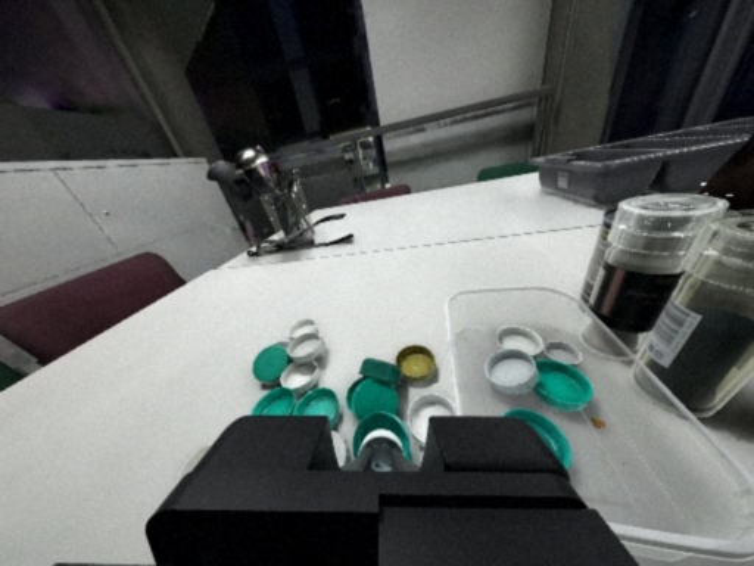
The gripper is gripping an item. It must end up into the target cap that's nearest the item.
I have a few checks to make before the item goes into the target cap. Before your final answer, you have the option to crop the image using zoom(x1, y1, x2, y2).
zoom(330, 380, 480, 530)
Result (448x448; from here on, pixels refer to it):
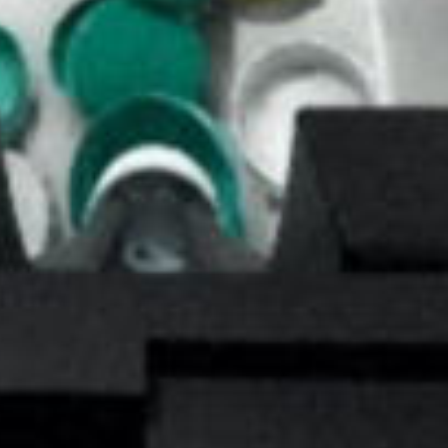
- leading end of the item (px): (155, 209)
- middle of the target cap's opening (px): (149, 197)
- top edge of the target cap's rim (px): (148, 99)
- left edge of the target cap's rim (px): (69, 190)
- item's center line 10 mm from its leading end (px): (154, 242)
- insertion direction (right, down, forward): [0.28, 0.38, 0.88]
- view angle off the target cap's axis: 21°

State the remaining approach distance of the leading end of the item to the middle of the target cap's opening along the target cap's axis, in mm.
Unclear at this size: roughly 8 to 27 mm. A closer look would help.
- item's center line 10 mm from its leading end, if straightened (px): (142, 224)
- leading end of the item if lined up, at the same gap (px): (128, 218)
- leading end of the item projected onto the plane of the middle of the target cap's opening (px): (173, 188)

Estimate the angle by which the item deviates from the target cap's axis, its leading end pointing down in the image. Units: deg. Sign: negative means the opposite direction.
-17

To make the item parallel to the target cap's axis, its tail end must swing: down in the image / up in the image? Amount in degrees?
17° up

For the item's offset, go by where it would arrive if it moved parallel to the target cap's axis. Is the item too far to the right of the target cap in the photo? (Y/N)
Y

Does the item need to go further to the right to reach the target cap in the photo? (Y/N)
N

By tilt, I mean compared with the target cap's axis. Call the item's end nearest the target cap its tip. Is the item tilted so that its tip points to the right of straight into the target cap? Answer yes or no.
no

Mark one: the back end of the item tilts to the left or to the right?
right

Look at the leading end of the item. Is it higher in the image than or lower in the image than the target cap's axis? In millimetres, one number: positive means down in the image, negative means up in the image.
-2.0
